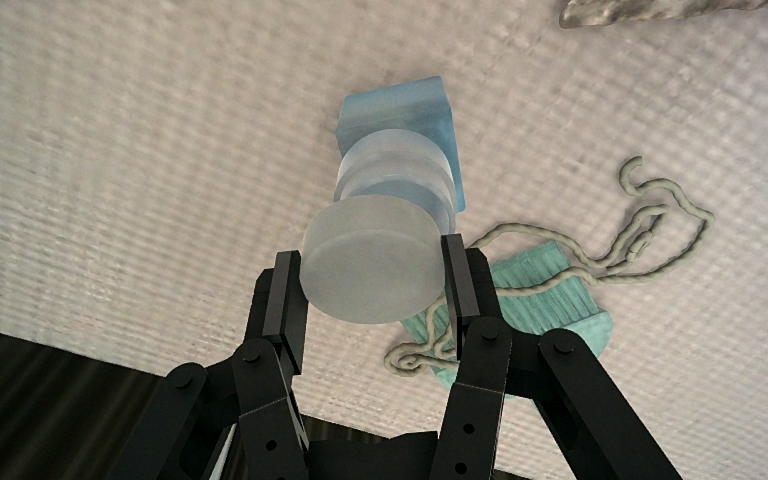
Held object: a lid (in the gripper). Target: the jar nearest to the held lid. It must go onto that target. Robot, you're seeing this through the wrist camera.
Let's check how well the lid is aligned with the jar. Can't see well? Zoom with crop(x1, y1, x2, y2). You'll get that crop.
crop(250, 90, 530, 370)
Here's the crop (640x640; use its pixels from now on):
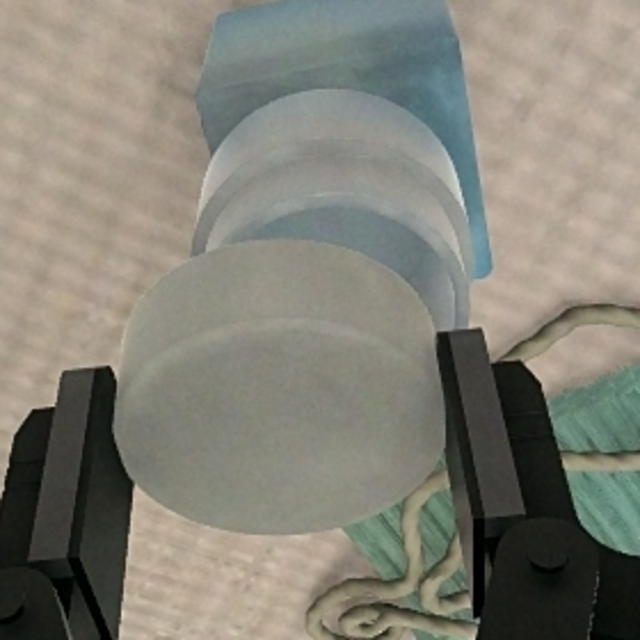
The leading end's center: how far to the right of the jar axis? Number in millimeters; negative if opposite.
-8.7
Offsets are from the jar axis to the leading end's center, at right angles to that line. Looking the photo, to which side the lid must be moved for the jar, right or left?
Right
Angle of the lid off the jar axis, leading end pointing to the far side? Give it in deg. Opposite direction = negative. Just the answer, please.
-13.1
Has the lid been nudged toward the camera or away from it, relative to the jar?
Away from it
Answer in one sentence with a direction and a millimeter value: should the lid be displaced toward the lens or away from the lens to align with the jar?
It should be displaced 2.7 mm toward the lens.
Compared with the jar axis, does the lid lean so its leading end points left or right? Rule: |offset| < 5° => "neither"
neither
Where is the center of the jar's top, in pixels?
(333, 318)
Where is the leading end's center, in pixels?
(279, 354)
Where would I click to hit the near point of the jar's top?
(336, 192)
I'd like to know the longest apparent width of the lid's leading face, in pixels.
313 px
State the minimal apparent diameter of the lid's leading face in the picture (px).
216 px
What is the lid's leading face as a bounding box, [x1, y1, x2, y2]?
[122, 235, 434, 452]
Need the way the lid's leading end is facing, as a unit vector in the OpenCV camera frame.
[-0.03, -0.72, 0.70]
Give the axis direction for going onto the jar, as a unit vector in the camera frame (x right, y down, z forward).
[0.01, -0.54, 0.84]
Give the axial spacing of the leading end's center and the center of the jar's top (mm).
6.9 mm
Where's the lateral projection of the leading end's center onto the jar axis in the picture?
(333, 341)
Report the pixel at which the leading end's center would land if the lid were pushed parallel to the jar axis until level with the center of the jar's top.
(280, 331)
